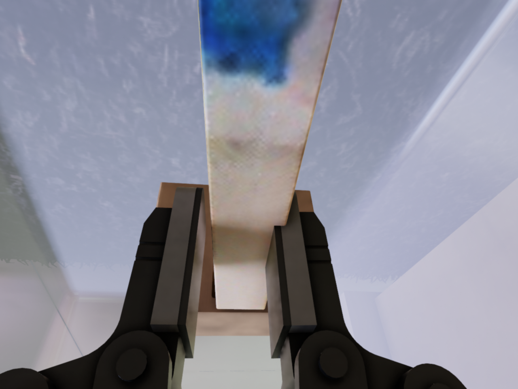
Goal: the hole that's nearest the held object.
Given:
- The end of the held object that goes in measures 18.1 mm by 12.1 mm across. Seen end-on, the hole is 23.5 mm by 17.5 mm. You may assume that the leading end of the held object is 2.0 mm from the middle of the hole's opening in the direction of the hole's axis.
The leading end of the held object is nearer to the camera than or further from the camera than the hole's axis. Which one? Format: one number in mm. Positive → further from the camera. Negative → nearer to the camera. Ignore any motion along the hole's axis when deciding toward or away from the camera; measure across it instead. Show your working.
Leading end at (240, 294), hole at (242, 277)
Gap along the axis ≈ 2.0 mm
Pushed straight in, it lands at (240, 296)
Its miss has a component of 19.1 px nearer to the camera
Scale that way ≈ 2.4 px/mm
Offset = 19.1 / 2.4 = 8.0 mm
Answer: -8.0
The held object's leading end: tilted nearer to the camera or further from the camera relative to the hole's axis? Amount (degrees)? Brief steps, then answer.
Leading end at (240, 294)
50 mm back along its center line: (248, 219)
If it were straight, that would be at (259, 216)
The difference has a component of 5.2 px nearer to the camera
At about 3.02 px/mm, that's 5.2 / 3.02 = 1.7 mm
Its tail end leans asin(1.7 / 50) = 2° that way, so its leading end points further from the camera
Answer: 2° further
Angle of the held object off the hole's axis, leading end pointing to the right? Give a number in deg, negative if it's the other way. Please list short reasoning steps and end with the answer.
Leading end at (240, 294)
50 mm back along its center line: (248, 219)
If it were straight, that would be at (259, 216)
The difference has a component of 9.7 px to the left
At about 3.76 px/mm, that's 9.7 / 3.76 = 2.6 mm
Its tail end leans asin(2.6 / 50) = 3° that way, so its leading end points to the right
Answer: 3
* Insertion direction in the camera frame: [-0.14, 0.64, 0.76]
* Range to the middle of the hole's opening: 14.0 cm
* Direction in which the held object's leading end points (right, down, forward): [-0.08, 0.62, 0.78]
